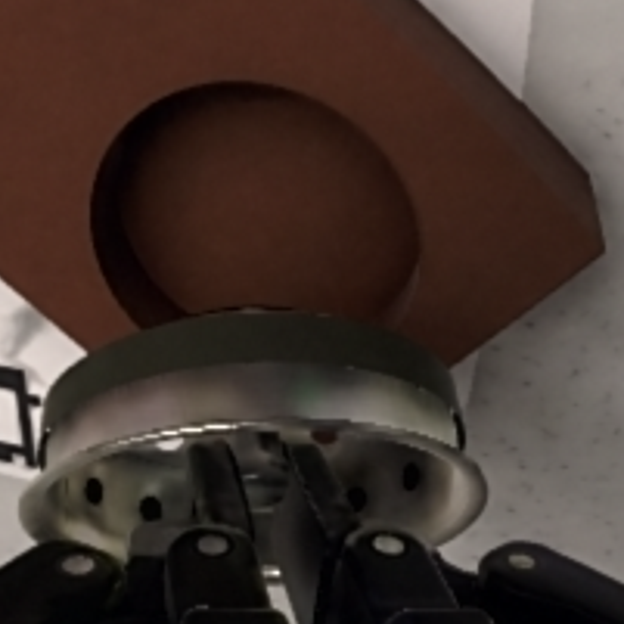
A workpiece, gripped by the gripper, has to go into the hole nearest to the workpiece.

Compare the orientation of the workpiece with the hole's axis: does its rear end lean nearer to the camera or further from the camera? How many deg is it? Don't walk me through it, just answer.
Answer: Further, 20 degrees
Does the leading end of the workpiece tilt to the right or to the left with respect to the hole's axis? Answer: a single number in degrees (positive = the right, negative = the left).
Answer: -24
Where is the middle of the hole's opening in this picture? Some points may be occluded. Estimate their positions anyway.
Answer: (249, 245)
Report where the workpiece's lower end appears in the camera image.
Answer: (247, 365)
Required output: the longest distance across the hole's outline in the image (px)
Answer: 340 px
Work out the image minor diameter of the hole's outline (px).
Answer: 293 px
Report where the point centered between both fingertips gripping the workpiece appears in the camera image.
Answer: (250, 488)
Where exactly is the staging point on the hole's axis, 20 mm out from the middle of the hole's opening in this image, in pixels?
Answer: (227, 288)
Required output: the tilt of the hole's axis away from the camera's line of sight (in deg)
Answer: 31 degrees
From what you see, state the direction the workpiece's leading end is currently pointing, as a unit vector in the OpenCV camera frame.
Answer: [0.04, -0.87, 0.49]
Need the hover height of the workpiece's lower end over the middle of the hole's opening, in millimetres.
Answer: 43.8 mm
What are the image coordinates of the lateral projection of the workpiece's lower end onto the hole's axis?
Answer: (195, 350)
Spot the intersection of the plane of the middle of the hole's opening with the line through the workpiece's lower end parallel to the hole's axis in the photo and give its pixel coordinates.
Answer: (293, 257)
